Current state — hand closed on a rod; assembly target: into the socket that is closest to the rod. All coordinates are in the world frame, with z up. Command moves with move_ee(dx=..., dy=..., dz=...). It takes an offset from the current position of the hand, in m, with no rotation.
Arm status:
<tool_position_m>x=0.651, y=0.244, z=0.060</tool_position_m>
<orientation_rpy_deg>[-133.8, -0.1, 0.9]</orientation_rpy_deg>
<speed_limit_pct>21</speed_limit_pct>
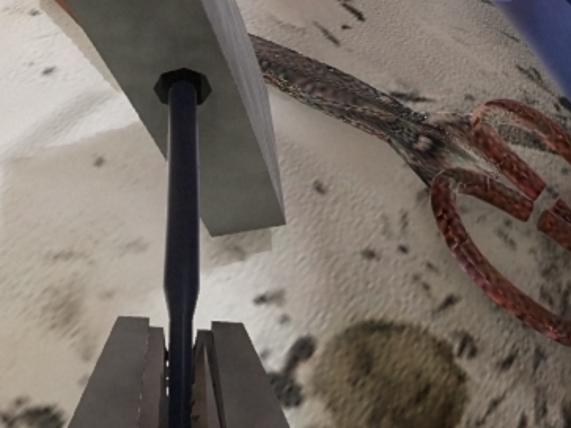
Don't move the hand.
move_ee(dx=0.000, dy=0.000, dz=0.000)
